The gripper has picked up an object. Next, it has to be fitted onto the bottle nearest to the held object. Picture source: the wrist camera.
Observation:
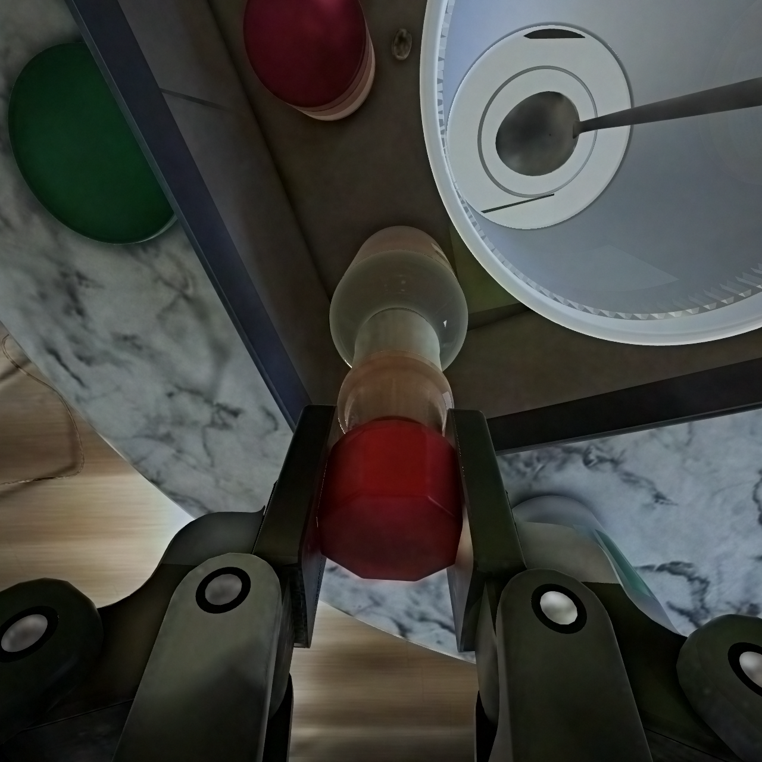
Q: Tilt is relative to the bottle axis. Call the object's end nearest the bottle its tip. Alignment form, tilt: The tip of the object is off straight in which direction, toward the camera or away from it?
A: The tip is off straight by 13° toward the camera.
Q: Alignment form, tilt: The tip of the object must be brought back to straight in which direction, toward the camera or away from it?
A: The tip must be brought back 13° away from the camera.
